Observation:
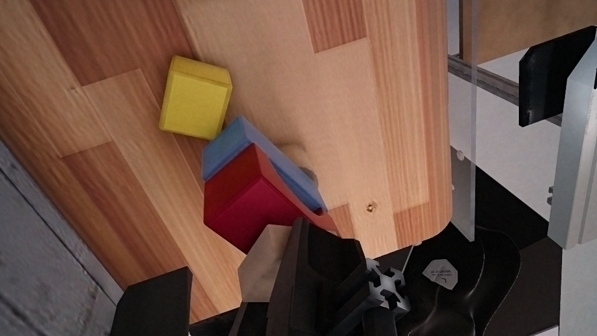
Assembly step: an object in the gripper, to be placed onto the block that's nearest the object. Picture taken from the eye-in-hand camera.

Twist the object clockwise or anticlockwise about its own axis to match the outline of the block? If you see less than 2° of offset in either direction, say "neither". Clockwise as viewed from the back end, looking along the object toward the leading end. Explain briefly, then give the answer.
Across its leading end, its midline runs from (250, 247) to (318, 252)
Matched to the block, that would run from (262, 237) to (306, 261)
So it's rolled about 27° anticlockwise
Answer: Clockwise
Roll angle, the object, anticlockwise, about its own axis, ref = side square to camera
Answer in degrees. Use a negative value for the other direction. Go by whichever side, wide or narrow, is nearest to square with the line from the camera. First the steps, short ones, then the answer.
Across its leading end, its midline runs from (250, 247) to (318, 252)
Square to the camera, that would run from (248, 261) to (323, 239)
So it's rolled about 35° clockwise
Answer: -35
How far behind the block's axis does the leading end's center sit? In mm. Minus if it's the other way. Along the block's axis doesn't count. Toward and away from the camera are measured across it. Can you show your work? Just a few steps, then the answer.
Leading end at (286, 250), block at (283, 242)
Gap along the axis ≈ 6.0 mm
Pushed straight on, it lands at (283, 239)
Its miss has a component of 2.9 px toward the viewer
Scale that way ≈ 1.87 px/mm
Offset = 2.9 / 1.87 = 1.6 mm
Answer: -1.6
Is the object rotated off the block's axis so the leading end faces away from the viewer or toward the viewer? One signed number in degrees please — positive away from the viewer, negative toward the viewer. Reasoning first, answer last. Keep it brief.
If it were straight, the object would be seen about 44° from end-on
It's seen about 59° from end-on
Its back end leans 59 - 44 = 15° away from the viewer, so its leading end points toward the viewer
Answer: -15
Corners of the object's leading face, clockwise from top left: (267, 223), (336, 230), (301, 271), (236, 269)
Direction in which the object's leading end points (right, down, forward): [-0.26, -0.70, 0.67]
